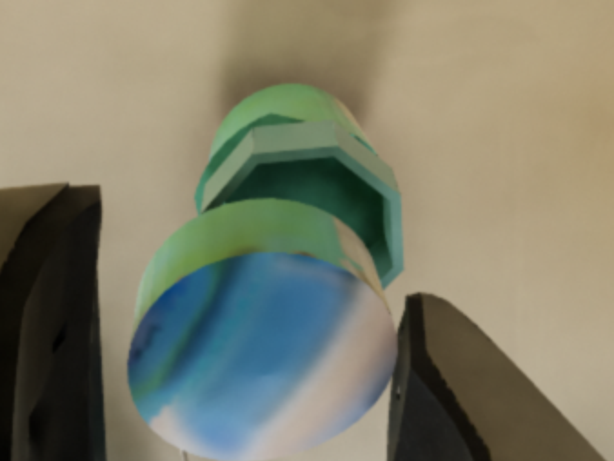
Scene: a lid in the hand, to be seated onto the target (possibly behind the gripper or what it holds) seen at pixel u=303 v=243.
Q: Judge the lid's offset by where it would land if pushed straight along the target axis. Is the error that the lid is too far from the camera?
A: Yes
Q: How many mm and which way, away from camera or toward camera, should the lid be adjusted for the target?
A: 5.7 mm toward the camera.
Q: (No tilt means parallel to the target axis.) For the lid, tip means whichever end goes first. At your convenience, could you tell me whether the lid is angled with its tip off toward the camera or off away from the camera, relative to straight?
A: Toward
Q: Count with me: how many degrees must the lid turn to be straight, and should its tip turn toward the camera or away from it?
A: 4 degrees, away from the camera.
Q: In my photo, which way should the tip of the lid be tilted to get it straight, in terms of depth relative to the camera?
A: Away from the camera
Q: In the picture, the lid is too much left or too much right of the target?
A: Too much left
